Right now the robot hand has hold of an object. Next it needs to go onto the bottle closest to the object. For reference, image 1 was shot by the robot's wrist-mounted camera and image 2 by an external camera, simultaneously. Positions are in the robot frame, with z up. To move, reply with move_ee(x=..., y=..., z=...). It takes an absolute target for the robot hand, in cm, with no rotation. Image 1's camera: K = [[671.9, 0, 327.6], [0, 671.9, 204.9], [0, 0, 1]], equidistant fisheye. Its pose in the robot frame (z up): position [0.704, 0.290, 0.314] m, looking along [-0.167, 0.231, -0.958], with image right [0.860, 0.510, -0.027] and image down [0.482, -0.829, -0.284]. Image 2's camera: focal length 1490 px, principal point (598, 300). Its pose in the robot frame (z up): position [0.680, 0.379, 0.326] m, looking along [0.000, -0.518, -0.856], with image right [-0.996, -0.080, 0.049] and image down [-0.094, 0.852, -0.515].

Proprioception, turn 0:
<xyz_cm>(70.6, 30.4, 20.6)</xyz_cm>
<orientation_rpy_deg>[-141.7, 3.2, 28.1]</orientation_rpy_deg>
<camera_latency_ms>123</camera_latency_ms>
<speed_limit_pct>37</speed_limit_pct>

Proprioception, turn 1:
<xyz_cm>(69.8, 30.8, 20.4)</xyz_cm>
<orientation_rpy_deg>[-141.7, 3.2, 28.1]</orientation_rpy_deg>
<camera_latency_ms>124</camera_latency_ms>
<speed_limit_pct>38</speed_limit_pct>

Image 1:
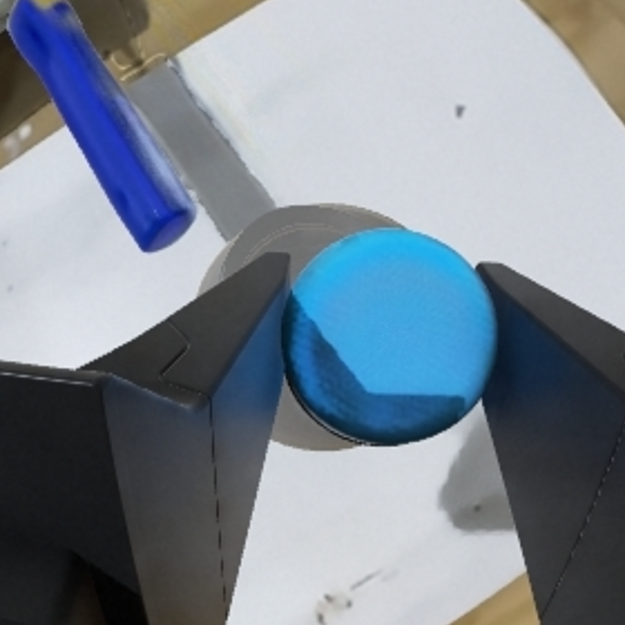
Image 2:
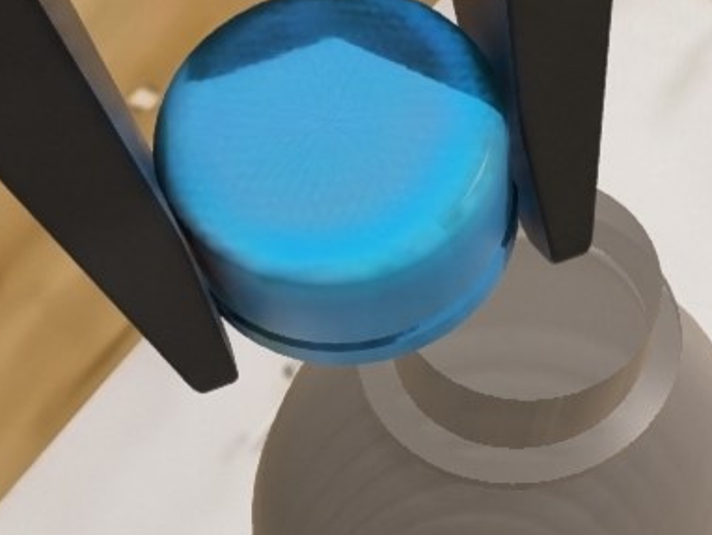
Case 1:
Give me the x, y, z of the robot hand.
(69.8, 30.8, 20.4)
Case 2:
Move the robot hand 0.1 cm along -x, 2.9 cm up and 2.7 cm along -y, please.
move_ee(x=69.7, y=28.1, z=23.3)
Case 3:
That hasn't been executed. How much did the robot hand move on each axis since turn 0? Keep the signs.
(-0.8, 0.4, -0.2)
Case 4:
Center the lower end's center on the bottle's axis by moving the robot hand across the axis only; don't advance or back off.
move_ee(x=68.1, y=31.2, z=20.4)
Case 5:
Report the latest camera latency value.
124 ms
